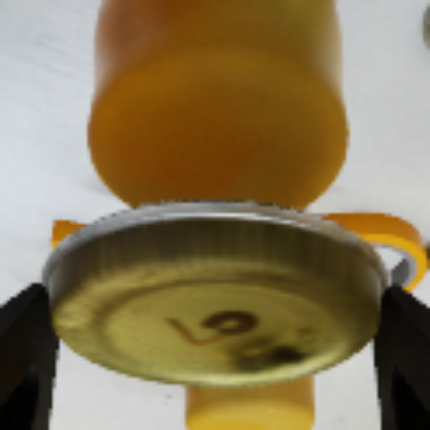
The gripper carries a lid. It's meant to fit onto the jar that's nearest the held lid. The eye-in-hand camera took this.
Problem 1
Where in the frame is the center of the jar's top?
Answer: (218, 165)
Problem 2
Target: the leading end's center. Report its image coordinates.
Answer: (215, 289)
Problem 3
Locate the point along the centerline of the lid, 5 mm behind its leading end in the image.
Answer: (215, 316)
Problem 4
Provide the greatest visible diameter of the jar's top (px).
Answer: 247
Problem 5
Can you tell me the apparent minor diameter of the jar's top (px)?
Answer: 164
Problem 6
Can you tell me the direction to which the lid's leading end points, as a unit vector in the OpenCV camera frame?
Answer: [0.00, -0.76, 0.65]
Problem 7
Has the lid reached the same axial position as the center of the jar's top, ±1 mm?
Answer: No
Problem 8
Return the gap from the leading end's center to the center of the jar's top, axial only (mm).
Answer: 26.3
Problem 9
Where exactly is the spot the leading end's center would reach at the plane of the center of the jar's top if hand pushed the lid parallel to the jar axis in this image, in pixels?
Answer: (215, 172)
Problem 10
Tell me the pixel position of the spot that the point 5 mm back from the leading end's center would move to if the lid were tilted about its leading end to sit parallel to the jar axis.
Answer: (215, 315)
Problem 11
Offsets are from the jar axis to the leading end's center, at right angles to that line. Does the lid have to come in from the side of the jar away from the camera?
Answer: Yes
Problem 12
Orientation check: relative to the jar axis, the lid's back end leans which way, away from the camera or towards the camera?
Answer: Away
